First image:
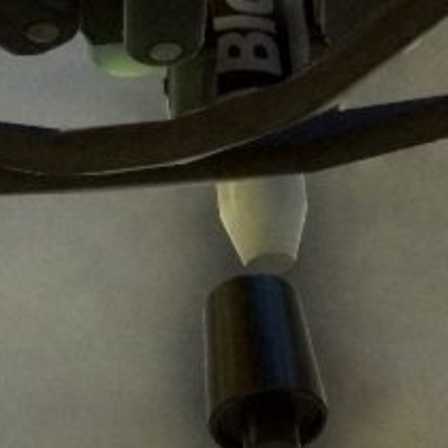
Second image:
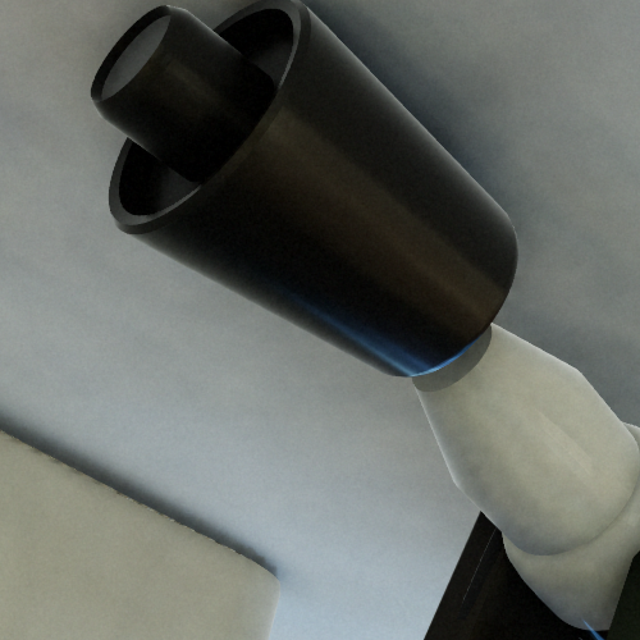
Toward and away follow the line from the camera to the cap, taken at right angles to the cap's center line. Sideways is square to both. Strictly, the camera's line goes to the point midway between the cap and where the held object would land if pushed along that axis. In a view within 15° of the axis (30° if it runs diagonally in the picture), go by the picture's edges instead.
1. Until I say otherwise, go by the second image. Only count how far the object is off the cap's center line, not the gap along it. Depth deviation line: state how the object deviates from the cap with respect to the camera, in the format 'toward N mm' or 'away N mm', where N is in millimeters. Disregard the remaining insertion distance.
away 2.3 mm
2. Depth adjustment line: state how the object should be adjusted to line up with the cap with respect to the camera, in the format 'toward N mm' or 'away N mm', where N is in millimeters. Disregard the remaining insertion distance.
toward 2.3 mm
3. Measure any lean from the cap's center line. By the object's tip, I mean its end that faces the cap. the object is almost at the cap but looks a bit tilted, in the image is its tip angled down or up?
its tip is angled up.
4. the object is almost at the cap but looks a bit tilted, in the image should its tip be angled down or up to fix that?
its tip should be angled down.
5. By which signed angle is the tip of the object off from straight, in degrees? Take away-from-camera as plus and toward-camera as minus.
+6°
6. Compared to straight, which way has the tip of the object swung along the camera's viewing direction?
Away from the camera
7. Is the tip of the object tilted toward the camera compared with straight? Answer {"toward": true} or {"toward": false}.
{"toward": false}
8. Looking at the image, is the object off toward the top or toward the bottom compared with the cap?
It's off toward the bottom of the image.
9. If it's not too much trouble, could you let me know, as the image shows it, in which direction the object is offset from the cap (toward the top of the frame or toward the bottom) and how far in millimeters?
Toward the bottom of the frame, 3.6 mm
